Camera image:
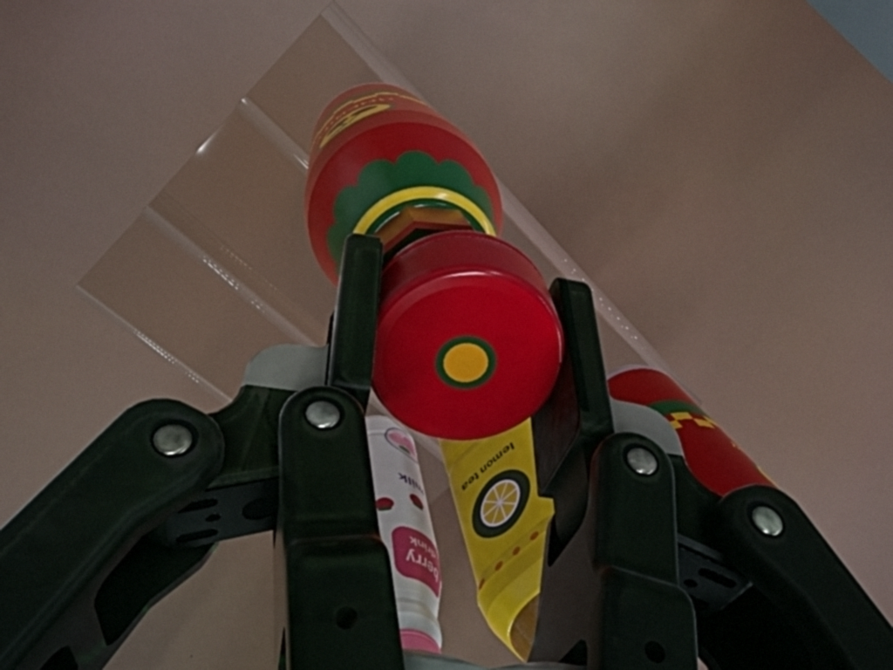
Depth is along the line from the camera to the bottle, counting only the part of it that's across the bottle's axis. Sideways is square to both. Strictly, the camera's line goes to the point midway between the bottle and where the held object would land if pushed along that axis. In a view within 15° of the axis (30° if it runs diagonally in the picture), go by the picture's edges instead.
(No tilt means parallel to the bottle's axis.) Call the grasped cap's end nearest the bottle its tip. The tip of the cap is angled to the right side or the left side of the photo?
It is angled to the right side.

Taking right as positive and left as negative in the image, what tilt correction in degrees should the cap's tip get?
-7°

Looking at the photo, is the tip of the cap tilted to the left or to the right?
To the right.

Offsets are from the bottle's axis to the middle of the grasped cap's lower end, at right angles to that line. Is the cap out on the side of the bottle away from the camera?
Yes

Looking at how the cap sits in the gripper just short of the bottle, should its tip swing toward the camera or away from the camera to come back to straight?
Its tip should swing 2° away from the camera.

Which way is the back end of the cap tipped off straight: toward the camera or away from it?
The back end is tipped away from the camera.

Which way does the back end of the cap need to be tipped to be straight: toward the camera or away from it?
The back end needs to be tipped toward the camera.

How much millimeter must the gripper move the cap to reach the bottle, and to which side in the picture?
2 mm to the left

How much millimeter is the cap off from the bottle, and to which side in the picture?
2 mm to the right

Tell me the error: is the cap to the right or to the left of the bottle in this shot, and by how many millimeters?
To the right, 2 millimeters
